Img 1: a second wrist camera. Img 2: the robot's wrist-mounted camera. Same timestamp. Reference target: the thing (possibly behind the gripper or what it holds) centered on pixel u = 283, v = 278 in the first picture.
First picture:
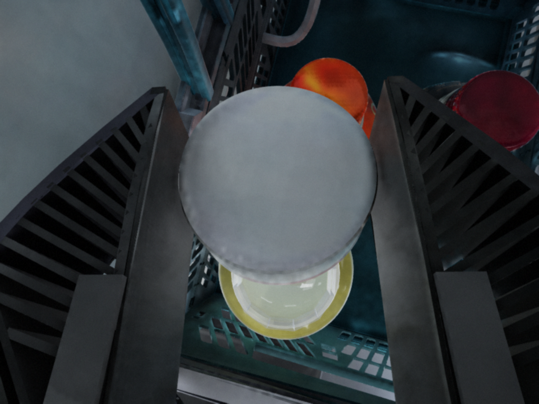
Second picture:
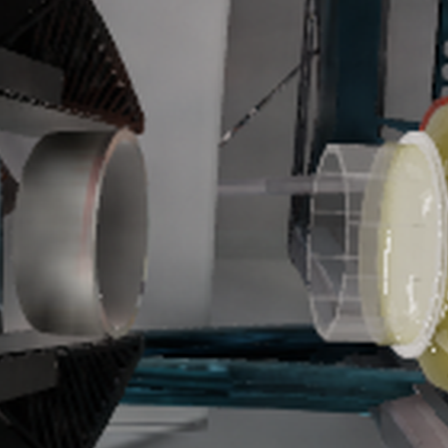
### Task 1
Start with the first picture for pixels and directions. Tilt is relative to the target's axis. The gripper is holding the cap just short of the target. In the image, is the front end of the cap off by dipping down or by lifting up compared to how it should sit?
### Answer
down
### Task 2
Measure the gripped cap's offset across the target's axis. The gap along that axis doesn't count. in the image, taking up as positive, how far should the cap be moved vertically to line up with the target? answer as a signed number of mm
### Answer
-22.9 mm
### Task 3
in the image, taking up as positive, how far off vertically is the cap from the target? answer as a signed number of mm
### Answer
+22.9 mm
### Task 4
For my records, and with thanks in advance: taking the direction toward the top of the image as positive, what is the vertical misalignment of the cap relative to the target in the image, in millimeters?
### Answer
+22.9 mm
